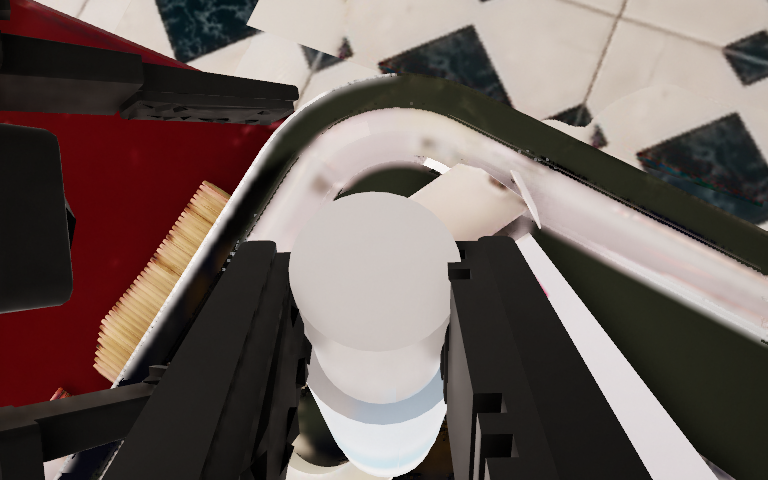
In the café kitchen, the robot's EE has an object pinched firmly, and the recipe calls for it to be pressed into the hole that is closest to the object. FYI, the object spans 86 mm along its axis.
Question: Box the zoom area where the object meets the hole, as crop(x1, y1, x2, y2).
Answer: crop(180, 70, 590, 480)
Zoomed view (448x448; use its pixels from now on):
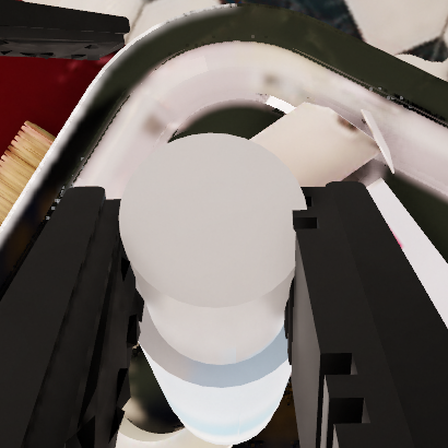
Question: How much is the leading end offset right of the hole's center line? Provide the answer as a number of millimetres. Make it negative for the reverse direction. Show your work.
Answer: Leading end at [224, 388], hole at [151, 379]
Gap along the axis ≈ 25.2 mm
Pushed straight in, it lands at [233, 382]
Its miss has a component of 81.6 px right
Scale that way ≈ 4.28 px/mm
Offset = 81.6 / 4.28 = 19.1 mm
Final answer: 19.1
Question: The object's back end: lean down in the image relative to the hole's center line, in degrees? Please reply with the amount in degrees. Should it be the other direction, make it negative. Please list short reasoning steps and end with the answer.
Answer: Leading end at [224, 388]
50 mm back along its center line: [219, 321]
If it were straight, that would be at [192, 409]
The difference has a component of 87.5 px up in the image
At about 7.91 px/mm, that's 87.5 / 7.91 = 11.1 mm
Its back end leans asin(11.1 / 50) = 13° that way, so its leading end points down in the image
Final answer: -13
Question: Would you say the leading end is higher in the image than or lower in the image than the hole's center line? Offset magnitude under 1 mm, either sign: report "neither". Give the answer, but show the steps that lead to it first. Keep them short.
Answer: Leading end at [224, 388], hole at [151, 379]
Gap along the axis ≈ 25.2 mm
Pushed straight in, it lands at [233, 382]
Its miss has a component of 2.7 px down in the image
Scale that way ≈ 4.47 px/mm
Offset = 2.7 / 4.47 = 0.6 mm
Final answer: neither
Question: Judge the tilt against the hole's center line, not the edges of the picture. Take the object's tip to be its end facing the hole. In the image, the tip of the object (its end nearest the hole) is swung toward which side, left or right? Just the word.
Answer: left
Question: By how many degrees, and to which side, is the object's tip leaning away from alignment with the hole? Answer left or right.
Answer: 4 degrees, left
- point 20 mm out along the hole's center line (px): [134, 383]
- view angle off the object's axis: 10°
